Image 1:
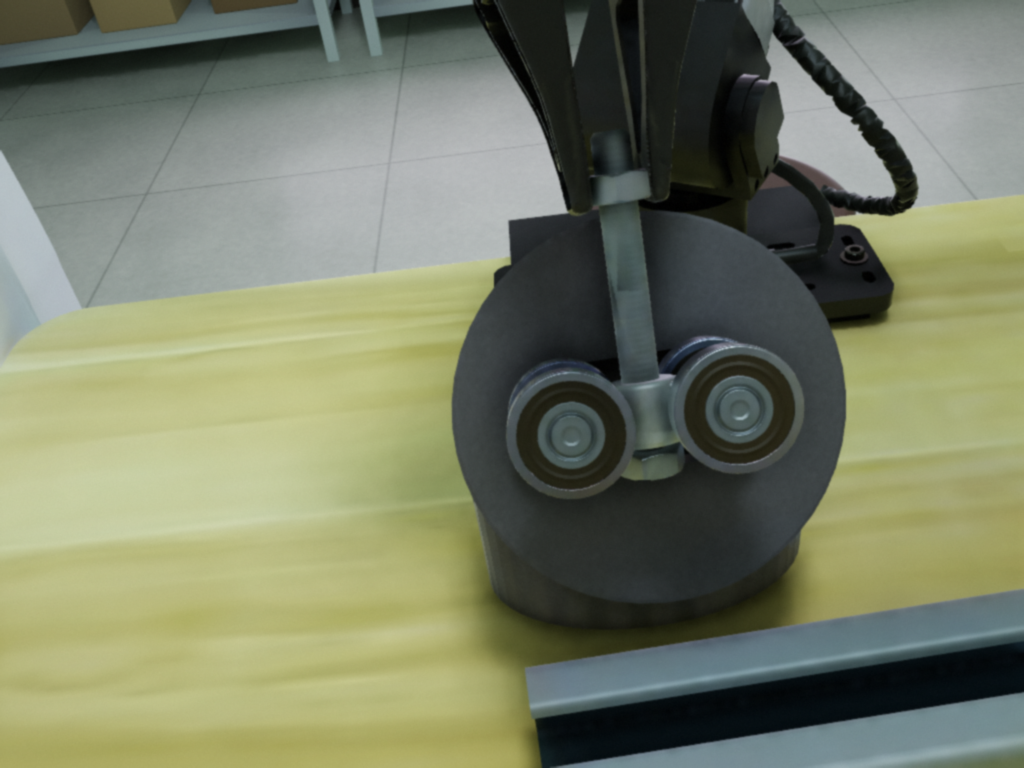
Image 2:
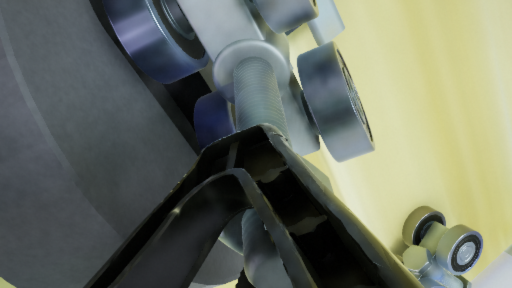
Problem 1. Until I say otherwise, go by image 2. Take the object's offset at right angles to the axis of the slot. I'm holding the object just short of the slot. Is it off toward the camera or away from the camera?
It's off toward the camera.
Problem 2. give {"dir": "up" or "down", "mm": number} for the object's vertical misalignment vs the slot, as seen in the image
{"dir": "down", "mm": 5.3}
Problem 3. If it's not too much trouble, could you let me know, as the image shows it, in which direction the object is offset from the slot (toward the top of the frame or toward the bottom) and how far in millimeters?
Toward the bottom of the frame, 5.3 mm
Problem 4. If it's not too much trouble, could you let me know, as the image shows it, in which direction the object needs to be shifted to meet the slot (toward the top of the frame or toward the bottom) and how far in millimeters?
Toward the top of the frame, 5.3 mm
